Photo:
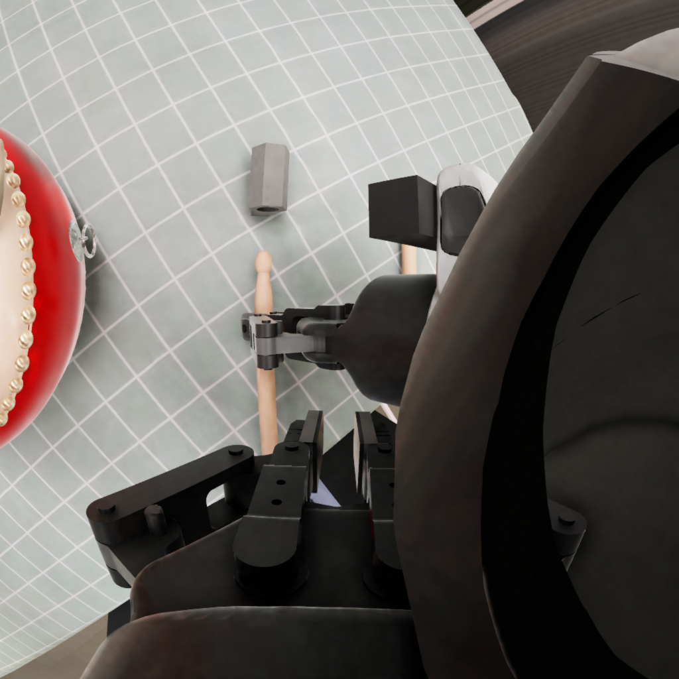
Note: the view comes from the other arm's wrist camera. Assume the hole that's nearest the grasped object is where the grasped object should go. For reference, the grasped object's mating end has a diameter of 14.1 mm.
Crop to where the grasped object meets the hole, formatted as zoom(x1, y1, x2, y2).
zoom(210, 170, 360, 320)
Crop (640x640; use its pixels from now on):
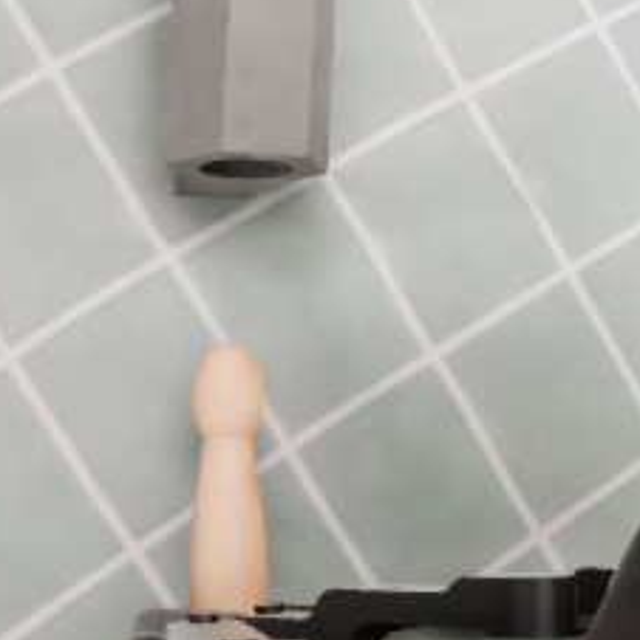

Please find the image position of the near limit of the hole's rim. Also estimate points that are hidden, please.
(247, 159)

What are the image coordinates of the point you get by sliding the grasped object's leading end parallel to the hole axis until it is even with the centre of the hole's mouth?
(233, 169)

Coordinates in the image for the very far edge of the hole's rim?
(245, 178)

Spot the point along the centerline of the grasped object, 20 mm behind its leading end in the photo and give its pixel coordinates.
(227, 448)

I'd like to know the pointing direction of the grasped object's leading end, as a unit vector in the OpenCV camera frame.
[0.01, -0.99, -0.17]

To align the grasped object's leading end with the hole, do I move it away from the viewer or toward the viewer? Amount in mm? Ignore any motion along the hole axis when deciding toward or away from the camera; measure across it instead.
Hard to tell from this view: somewhere between 7.0 mm toward and 5.0 mm away. A closer look or another angle would help.

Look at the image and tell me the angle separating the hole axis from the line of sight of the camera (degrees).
78

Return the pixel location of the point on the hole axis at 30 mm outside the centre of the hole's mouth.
(241, 323)

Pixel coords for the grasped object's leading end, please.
(227, 343)

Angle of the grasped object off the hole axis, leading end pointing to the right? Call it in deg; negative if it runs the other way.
-1

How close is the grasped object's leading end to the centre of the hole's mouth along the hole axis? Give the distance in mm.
33.8 mm

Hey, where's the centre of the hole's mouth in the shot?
(246, 169)

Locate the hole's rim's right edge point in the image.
(294, 170)

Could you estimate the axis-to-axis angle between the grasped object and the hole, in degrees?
1
